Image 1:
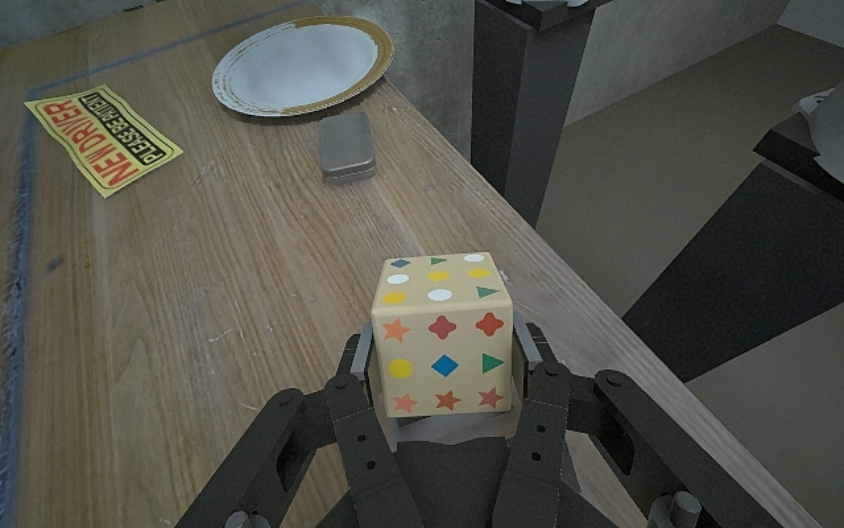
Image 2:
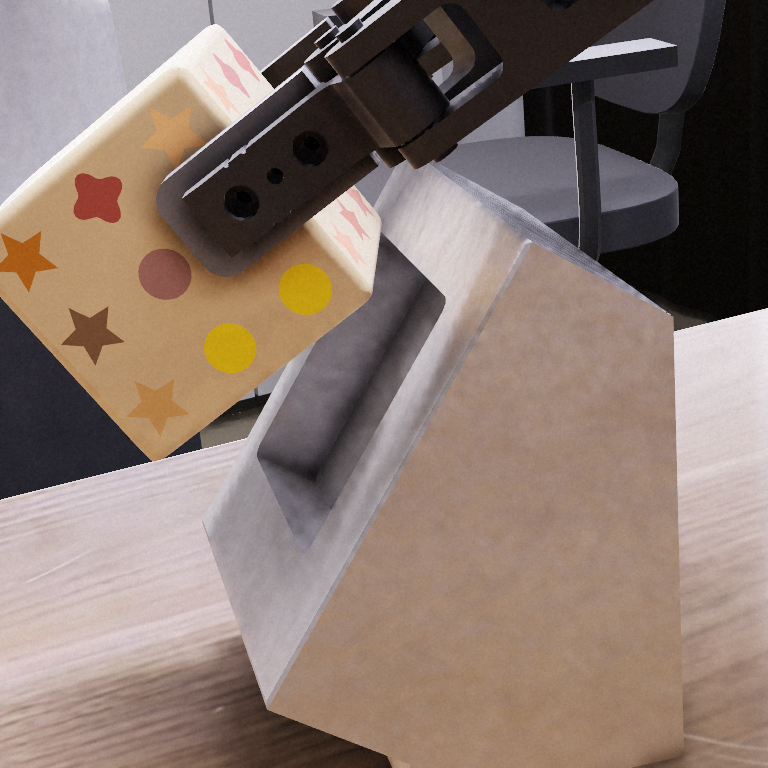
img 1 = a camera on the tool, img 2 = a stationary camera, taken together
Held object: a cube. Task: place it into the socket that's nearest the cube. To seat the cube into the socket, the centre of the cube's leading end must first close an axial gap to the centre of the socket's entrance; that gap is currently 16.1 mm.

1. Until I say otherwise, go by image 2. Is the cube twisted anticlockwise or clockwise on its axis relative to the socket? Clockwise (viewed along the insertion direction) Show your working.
Across its leading end, its midline runs from (176, 417) to (381, 257)
Matched to the socket, that would run from (174, 424) to (380, 252)
So it's rolled about 11° clockwise
So: clockwise

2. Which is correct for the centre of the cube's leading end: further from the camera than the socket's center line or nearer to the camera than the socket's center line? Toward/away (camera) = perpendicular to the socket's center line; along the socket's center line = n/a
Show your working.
Image 2: leading end at (276, 339), socket at (343, 383)
Image 1: leading end at (445, 375), socket at (445, 405)
Let g be the gap along the axis, d the offset away from image 2's camera, and s the offset downward in image 2
s ≈ -2.5 mm
In image 2 it looks 16.7 mm out along the axis: 0.94 g + 0.33 d = 16.7
In image 1 it looks 4.8 mm across the axis (right is positive): 0.97 d - 0.24 s = 4.8
Solving: g = 16.2 mm, d = 4.3 mm
So: further

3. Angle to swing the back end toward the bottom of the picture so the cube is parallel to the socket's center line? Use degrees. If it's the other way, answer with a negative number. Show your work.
Leading end at (276, 339)
50 mm back along its center line: (118, 156)
If it were straight, that would be at (60, 236)
The difference has a component of 97.7 px toward the top of the picture
At about 4.95 px/mm, that's 97.7 / 4.95 = 19.7 mm
Its back end leans asin(19.7 / 50) = 23° that way, so its leading end points toward the bottom of the picture
So: +23

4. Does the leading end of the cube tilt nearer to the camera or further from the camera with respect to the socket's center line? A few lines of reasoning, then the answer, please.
If it were straight, the cube would be seen about 73° from end-on
It's seen about 79° from end-on
Its back end leans 79 - 73 = 6° further from the camera, so its leading end points nearer to the camera
So: nearer

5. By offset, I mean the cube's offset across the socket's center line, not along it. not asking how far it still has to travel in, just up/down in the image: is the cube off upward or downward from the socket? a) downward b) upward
b

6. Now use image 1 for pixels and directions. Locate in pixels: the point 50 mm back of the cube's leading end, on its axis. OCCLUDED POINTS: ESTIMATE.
(439, 290)

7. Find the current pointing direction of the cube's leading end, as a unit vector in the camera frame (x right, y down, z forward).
[0.08, 0.92, 0.38]

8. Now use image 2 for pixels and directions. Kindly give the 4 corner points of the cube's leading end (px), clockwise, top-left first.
(194, 373), (385, 223), (375, 298), (155, 468)

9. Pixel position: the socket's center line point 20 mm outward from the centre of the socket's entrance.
(261, 344)

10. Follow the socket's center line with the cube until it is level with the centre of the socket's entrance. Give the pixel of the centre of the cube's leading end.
(342, 370)

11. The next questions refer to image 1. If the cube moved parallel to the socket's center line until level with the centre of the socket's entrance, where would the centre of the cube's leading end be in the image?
(454, 403)
